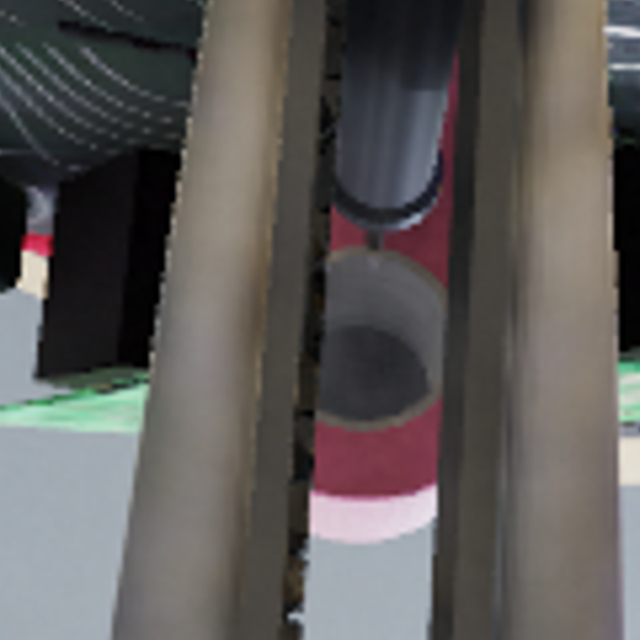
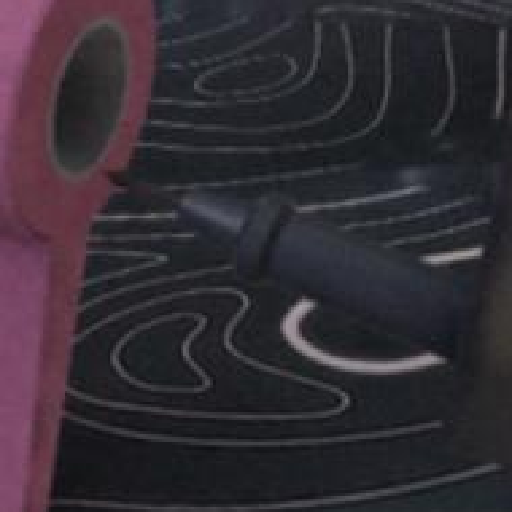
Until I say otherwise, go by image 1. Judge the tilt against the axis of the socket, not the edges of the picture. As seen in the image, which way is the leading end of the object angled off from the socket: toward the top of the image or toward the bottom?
bottom

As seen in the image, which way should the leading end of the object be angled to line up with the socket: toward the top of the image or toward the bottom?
top

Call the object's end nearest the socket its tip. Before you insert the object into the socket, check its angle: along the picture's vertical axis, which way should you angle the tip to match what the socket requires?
Up

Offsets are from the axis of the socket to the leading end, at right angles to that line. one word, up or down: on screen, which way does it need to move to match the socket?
down

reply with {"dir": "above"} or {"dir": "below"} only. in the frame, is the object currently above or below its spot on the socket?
{"dir": "above"}

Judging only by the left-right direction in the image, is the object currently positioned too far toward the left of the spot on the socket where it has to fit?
No

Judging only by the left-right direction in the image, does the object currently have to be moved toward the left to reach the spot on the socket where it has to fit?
Yes
